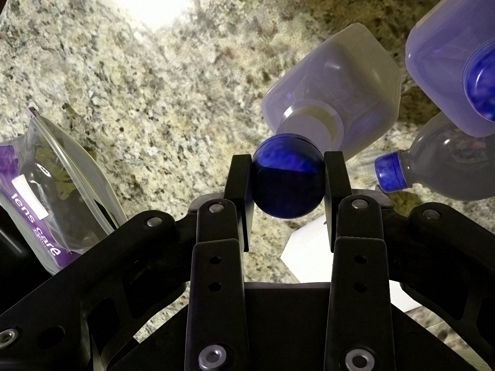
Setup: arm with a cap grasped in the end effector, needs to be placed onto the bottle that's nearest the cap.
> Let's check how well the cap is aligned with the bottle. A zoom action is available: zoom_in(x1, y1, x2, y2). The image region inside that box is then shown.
zoom_in(220, 100, 360, 240)
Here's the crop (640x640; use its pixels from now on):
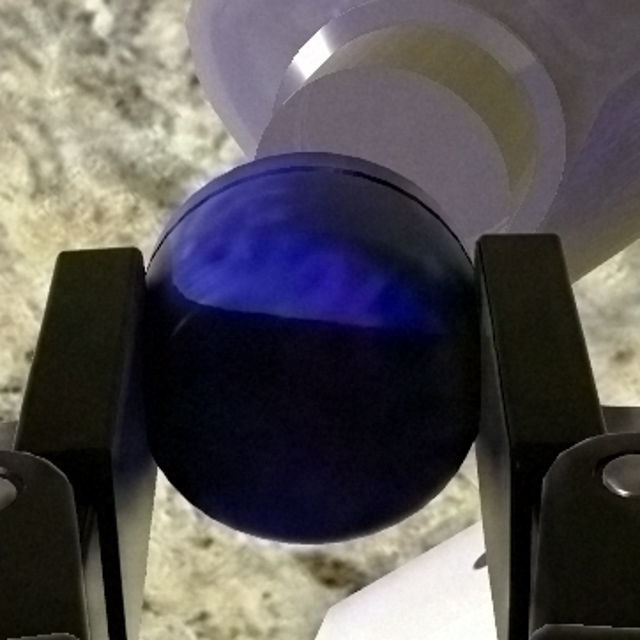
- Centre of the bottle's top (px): (378, 194)
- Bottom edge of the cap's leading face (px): (302, 446)
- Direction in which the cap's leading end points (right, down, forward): [0.09, -0.51, 0.86]
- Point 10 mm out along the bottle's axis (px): (354, 229)
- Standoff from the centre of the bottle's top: 19 mm
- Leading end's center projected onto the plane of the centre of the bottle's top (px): (356, 233)
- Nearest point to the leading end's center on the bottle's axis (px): (331, 263)

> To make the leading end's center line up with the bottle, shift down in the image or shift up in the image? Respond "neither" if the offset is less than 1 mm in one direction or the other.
Up

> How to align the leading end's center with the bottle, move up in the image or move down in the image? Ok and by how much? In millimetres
4 mm up

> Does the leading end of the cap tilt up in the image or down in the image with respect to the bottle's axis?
Up
